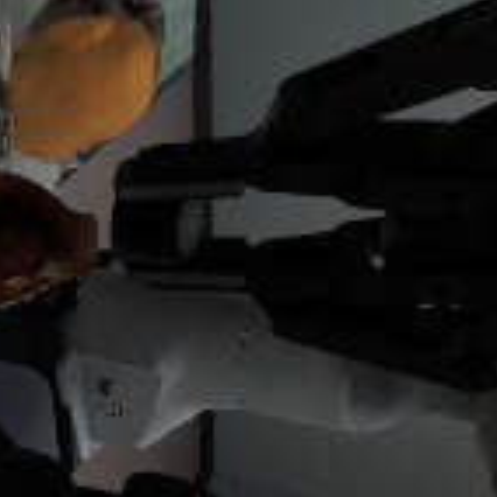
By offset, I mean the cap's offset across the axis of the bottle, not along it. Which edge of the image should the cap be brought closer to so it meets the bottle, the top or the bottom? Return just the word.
bottom
